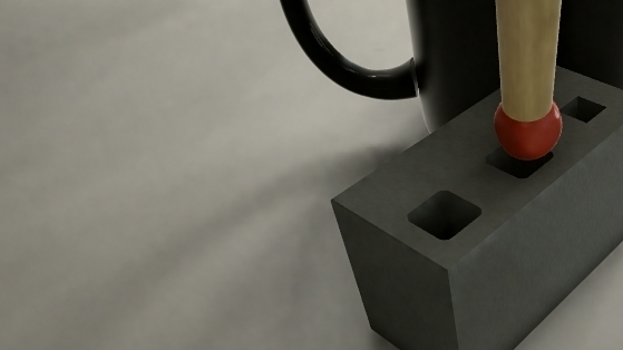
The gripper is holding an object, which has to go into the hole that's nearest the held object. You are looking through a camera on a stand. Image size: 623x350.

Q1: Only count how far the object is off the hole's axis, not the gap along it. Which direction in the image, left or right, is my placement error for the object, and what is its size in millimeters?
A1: Right, 1.9 mm
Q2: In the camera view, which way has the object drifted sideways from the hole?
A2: To the right
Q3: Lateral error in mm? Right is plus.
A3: 1.9 mm
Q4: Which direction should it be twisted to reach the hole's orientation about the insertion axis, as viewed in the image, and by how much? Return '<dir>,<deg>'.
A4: counterclockwise,14
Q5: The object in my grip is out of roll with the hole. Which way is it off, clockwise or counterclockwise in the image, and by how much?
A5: Clockwise, by 14°.
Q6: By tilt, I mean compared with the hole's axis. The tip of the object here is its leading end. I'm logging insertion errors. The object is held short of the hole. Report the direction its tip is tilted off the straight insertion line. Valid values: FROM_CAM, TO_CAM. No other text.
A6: FROM_CAM
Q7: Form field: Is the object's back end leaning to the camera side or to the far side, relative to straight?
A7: The back end leans 9° to the camera side.
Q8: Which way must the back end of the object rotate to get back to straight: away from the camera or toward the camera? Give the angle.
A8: Away from the camera, 9°
